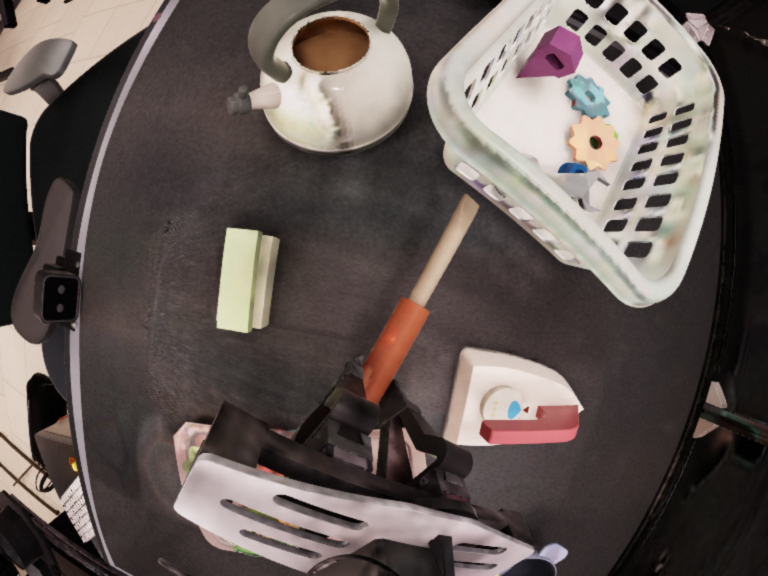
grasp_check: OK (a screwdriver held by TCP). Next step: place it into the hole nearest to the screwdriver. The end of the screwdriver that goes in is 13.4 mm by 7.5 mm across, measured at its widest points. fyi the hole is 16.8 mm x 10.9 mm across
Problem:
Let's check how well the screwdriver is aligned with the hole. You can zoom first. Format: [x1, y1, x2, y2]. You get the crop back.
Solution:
[370, 0, 650, 280]
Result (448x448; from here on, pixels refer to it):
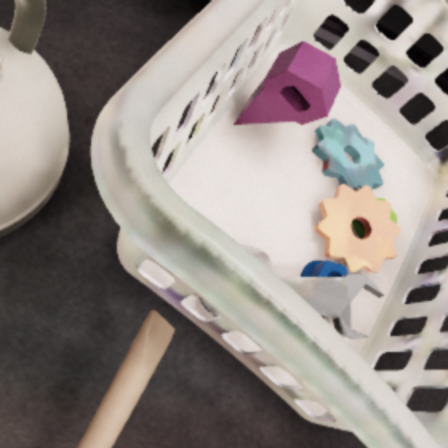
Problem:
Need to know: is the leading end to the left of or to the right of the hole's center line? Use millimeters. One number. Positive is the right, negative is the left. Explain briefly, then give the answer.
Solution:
Leading end at (163, 319), hole at (295, 98)
Gap along the axis ≈ 148.6 mm
Pushed straight in, it lands at (286, 99)
Its miss has a component of 7.9 px to the left
Scale that way ≈ 1.97 px/mm
Offset = 7.9 / 1.97 = 4.0 mm
So: -4.0
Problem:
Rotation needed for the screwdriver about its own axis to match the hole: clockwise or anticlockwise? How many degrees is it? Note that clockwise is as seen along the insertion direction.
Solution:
Anticlockwise, 5°
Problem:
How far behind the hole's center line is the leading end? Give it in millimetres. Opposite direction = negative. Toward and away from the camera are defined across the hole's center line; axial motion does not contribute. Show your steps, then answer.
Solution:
Leading end at (163, 319), hole at (295, 98)
Gap along the axis ≈ 148.6 mm
Pushed straight in, it lands at (286, 99)
Its miss has a component of 4.8 px away from the viewer
Scale that way ≈ 1.3 px/mm
Offset = 4.8 / 1.3 = 3.7 mm
So: 3.7
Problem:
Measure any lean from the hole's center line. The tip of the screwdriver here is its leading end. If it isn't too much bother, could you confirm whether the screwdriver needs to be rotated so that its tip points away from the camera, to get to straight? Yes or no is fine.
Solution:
No
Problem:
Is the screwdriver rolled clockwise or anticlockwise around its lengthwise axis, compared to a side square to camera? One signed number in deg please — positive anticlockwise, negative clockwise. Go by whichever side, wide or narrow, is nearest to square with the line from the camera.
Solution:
-33
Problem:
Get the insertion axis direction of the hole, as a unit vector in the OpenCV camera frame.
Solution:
[0.52, -0.85, 0.00]
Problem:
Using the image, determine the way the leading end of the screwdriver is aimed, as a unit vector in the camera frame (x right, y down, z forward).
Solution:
[0.49, -0.87, 0.08]
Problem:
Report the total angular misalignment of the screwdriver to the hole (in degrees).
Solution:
5°
